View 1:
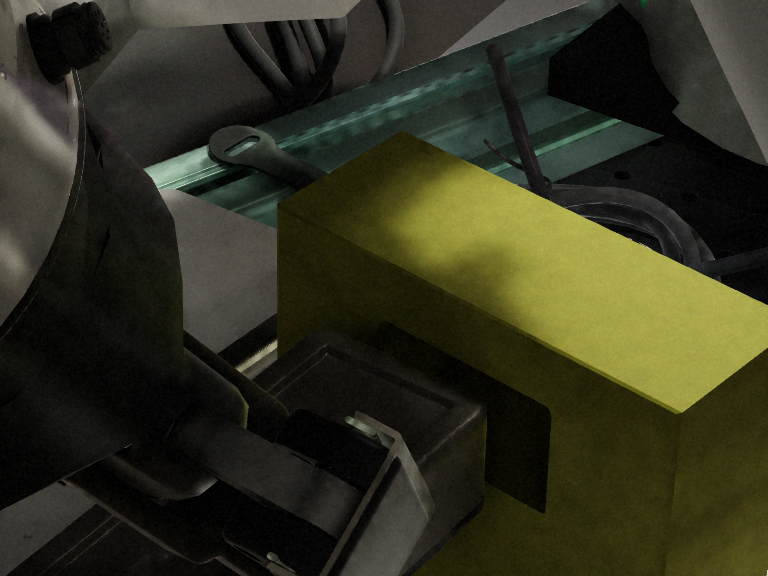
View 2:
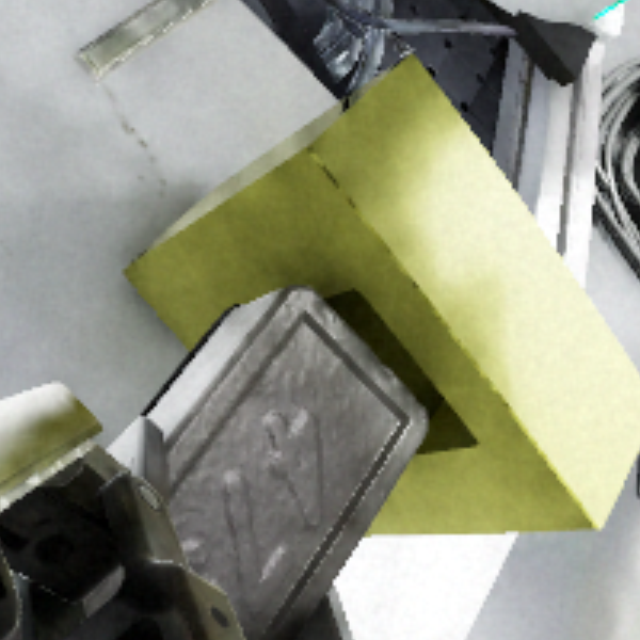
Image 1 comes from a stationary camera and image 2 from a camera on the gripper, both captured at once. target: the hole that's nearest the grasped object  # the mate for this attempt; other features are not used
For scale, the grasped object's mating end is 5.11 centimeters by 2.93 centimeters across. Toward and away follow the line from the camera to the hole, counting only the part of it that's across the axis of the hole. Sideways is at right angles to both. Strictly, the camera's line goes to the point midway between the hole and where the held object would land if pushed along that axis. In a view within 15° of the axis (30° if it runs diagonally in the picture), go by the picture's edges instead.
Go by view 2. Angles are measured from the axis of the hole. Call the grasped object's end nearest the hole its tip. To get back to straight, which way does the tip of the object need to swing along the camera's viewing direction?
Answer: Away from the camera
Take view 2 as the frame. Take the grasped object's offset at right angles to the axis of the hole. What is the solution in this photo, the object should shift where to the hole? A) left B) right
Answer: B
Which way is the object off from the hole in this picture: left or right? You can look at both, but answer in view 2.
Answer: left
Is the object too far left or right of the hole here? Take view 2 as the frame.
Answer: left
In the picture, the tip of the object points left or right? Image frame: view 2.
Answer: left
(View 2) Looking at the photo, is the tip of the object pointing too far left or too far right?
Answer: It's pointing too far left.
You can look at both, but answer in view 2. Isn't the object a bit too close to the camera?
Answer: Yes
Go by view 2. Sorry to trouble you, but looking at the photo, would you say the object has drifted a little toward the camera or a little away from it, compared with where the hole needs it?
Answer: toward
